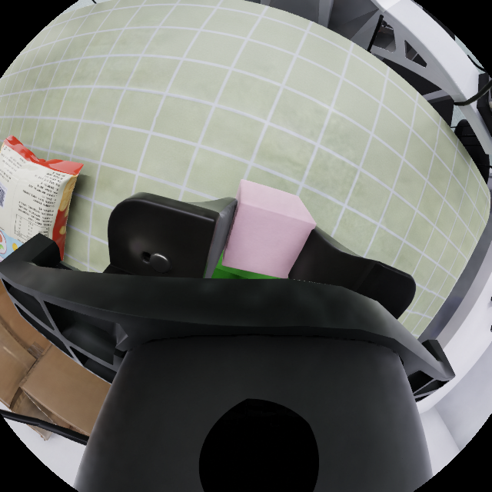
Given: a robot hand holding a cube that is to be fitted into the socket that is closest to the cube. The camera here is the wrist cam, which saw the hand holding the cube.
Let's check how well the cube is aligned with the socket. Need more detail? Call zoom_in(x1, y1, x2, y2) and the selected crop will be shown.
zoom_in(150, 180, 330, 360)
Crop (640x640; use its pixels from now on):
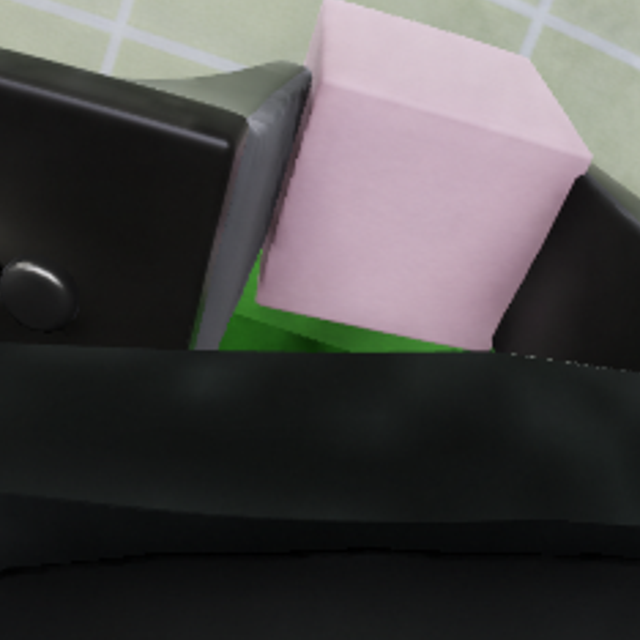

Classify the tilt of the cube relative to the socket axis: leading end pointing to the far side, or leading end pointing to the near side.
Far side

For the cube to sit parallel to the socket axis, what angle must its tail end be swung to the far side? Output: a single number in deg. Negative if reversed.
15

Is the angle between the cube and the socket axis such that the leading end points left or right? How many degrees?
Right, 1°

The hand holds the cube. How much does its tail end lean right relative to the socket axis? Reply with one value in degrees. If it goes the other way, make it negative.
-1

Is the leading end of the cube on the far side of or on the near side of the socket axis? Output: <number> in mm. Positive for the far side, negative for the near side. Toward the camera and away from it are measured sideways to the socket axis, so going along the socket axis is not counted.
-2.8

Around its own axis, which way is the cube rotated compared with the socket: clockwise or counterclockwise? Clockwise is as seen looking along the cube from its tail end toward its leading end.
Counterclockwise

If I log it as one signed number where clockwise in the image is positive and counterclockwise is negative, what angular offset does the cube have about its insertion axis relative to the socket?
-5°

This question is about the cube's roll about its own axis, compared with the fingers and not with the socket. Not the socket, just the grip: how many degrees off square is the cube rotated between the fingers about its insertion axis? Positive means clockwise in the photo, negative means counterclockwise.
-6°

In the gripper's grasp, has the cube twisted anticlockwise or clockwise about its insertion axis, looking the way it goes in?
Anticlockwise
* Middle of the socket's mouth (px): (296, 380)
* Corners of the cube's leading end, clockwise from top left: (270, 179), (455, 225), (488, 356), (253, 307)
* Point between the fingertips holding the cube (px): (403, 168)
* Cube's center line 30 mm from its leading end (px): (435, 93)
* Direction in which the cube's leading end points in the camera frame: [-0.28, 0.79, 0.54]
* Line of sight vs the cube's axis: 56°
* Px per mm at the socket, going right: 5.7
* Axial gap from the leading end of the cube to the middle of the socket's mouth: 27.0 mm
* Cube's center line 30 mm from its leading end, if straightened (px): (443, 84)
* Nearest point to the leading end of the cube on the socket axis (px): (351, 246)
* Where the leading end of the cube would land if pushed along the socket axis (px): (312, 396)
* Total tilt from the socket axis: 15°
